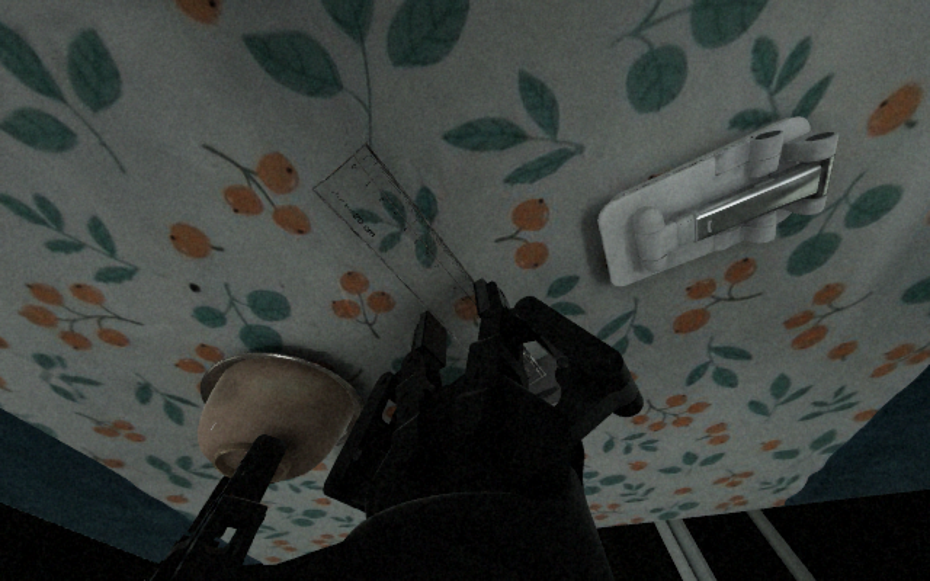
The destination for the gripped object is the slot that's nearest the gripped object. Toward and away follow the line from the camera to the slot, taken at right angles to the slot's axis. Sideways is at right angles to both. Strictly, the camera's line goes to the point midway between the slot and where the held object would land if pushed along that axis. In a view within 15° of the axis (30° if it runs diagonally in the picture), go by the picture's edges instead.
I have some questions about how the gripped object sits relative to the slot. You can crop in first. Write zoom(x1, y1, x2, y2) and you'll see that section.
zoom(430, 270, 580, 420)
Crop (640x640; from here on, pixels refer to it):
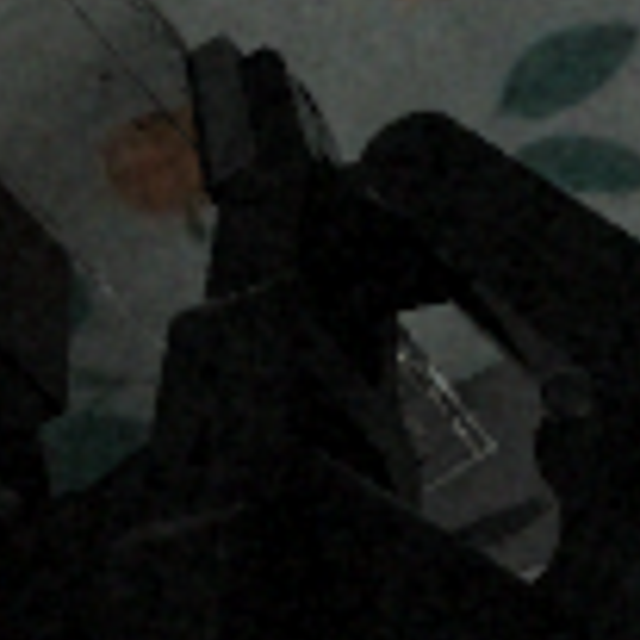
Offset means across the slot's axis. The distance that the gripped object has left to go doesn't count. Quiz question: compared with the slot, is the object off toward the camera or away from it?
Away from it
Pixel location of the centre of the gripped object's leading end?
(420, 495)
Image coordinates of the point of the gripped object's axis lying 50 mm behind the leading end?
(296, 353)
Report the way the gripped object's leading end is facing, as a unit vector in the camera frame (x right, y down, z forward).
[0.56, 0.68, 0.47]
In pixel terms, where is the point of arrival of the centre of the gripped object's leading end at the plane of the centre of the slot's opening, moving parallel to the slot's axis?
(423, 499)
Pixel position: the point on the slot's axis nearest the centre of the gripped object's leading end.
(456, 539)
